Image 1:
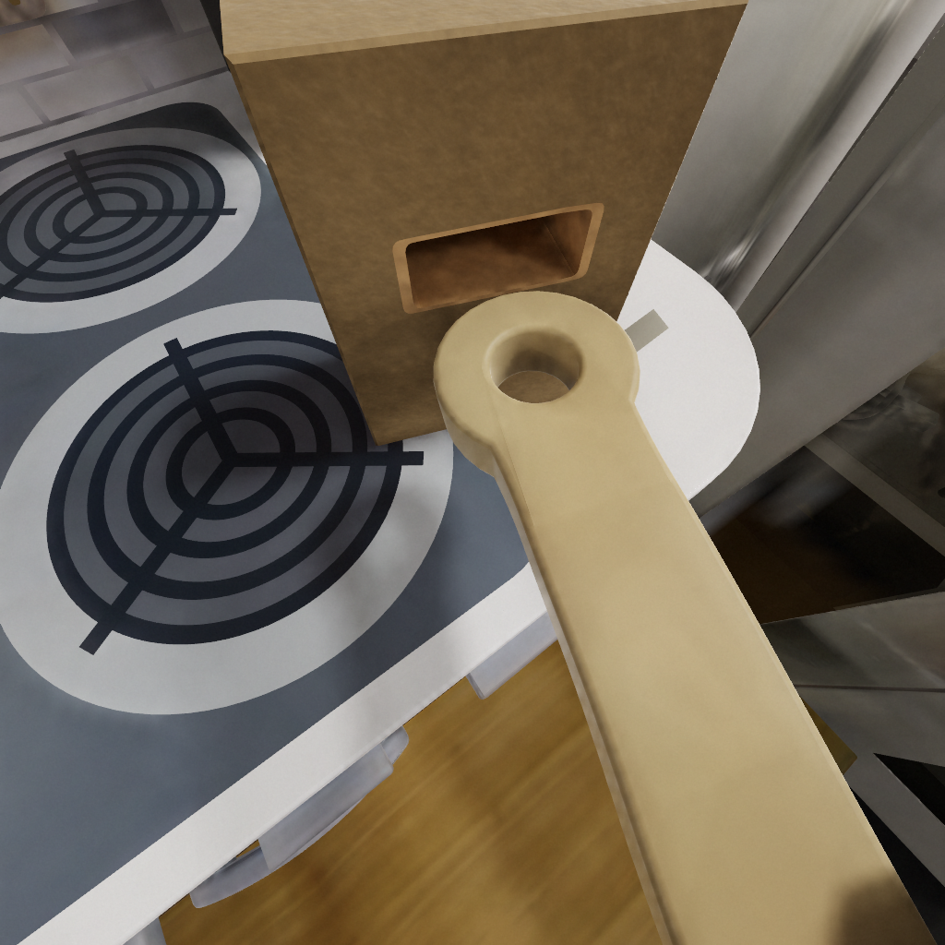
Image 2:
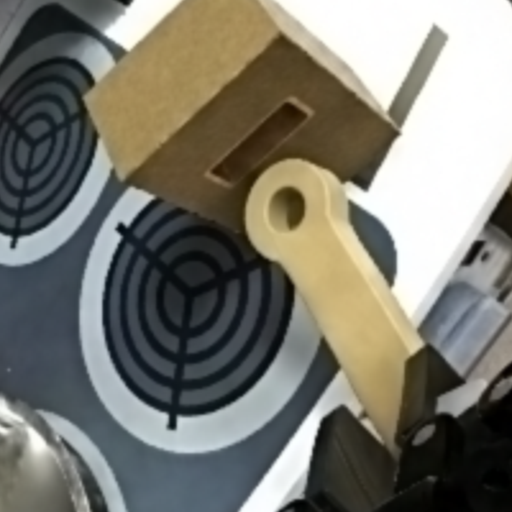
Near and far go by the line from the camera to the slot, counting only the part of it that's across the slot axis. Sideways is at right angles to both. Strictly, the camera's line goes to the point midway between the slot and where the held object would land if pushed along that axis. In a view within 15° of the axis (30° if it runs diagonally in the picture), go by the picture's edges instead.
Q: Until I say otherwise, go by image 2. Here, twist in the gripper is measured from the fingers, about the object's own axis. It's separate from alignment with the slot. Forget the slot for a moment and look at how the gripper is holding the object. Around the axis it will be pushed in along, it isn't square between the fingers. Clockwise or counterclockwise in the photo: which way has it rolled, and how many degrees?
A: counterclockwise, 4 degrees
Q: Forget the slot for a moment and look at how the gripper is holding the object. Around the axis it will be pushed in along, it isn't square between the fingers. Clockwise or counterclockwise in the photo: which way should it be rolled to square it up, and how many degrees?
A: clockwise, 4 degrees
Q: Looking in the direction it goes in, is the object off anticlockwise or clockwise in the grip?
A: anticlockwise
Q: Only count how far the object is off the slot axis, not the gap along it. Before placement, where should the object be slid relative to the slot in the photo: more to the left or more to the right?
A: It should be slid more to the right.
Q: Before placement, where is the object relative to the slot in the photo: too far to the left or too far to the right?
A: It's too far to the left.
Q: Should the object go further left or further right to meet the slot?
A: right
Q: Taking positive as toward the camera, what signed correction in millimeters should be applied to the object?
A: +4 mm
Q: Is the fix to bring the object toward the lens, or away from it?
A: Toward the lens, 4 mm.
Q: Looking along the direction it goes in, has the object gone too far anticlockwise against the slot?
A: Yes
